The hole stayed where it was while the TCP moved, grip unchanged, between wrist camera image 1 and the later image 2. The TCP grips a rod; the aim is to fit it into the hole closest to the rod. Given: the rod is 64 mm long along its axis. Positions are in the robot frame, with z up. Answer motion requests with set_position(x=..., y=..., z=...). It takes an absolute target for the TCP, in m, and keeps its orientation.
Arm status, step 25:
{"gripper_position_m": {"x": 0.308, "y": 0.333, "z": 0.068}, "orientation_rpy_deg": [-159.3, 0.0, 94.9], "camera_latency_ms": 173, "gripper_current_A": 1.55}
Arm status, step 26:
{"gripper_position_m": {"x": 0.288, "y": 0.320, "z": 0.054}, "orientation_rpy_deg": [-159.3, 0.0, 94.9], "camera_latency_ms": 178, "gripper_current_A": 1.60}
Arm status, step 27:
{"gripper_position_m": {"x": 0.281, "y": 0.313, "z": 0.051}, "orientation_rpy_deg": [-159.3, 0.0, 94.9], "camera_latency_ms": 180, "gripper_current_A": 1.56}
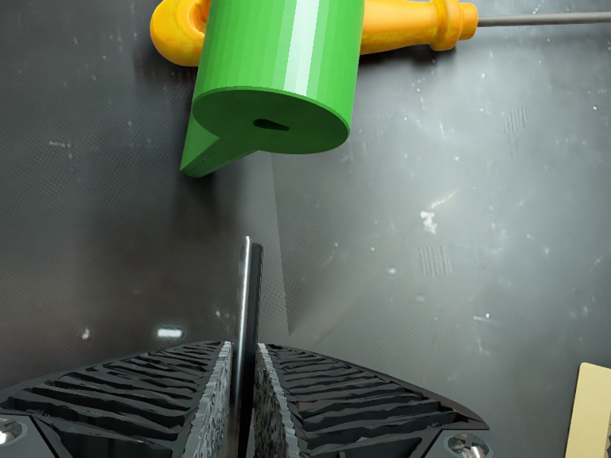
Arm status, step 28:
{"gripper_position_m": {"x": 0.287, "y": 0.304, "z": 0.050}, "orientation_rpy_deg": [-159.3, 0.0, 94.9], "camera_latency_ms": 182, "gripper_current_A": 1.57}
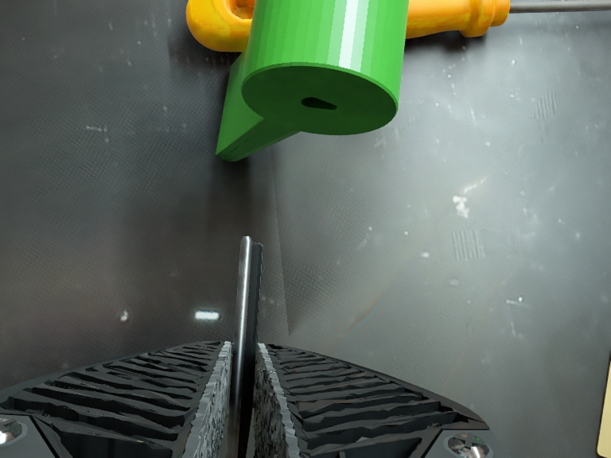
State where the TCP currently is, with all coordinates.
{"x": 0.287, "y": 0.304, "z": 0.050}
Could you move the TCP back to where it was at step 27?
set_position(x=0.281, y=0.313, z=0.051)
